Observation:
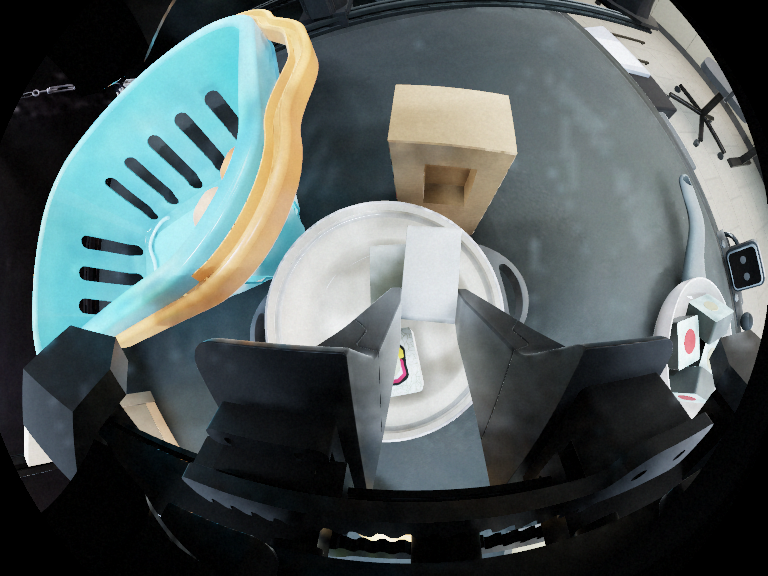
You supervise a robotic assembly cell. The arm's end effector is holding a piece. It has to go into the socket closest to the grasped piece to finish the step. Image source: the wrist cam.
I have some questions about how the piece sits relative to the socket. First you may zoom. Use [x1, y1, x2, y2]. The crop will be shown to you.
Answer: [330, 140, 610, 420]
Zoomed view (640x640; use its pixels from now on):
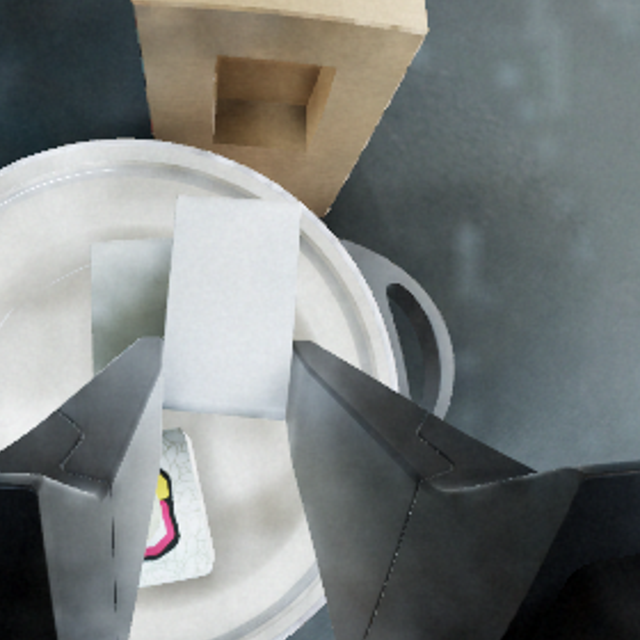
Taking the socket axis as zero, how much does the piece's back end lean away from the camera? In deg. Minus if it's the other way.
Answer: 6
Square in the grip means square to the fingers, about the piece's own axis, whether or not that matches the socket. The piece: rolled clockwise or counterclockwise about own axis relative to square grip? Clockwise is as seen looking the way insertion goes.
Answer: counterclockwise
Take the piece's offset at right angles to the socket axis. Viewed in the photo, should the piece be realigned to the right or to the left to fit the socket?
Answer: Right
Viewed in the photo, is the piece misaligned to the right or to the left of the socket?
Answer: Left
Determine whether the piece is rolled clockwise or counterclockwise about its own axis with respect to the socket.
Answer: counterclockwise
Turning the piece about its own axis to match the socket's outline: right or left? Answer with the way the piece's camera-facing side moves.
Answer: right
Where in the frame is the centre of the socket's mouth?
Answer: (267, 109)
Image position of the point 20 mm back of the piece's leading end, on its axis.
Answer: (235, 322)
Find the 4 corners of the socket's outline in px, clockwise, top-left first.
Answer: (214, 55), (339, 68), (308, 152), (210, 142)
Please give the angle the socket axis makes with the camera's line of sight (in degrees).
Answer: 61
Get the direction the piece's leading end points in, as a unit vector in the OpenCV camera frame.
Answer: [0.09, -1.00, 0.03]
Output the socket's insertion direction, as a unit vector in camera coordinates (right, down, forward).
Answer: [0.11, -0.98, 0.13]
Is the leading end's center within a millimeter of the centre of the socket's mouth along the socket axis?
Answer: no
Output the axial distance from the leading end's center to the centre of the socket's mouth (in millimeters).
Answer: 25
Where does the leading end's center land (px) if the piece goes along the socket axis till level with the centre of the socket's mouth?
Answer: (249, 108)
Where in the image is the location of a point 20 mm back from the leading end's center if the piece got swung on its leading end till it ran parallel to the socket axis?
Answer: (234, 321)
